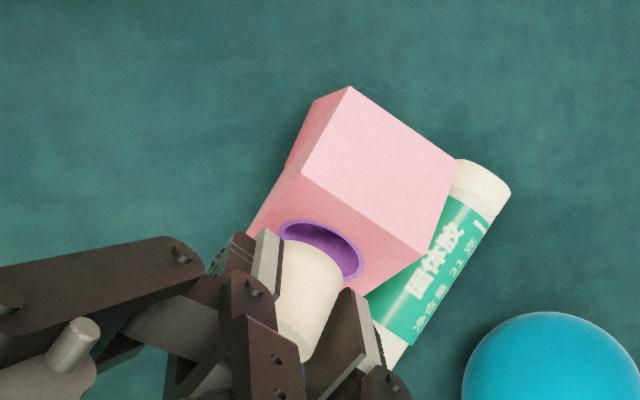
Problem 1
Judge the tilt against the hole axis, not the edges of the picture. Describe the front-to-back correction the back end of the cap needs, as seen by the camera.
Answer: Leaning away from the camera
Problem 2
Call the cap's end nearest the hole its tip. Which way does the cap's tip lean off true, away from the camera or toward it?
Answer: Away
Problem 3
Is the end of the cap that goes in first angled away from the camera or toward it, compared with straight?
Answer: away
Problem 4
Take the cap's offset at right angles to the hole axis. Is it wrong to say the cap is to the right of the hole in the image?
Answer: Yes
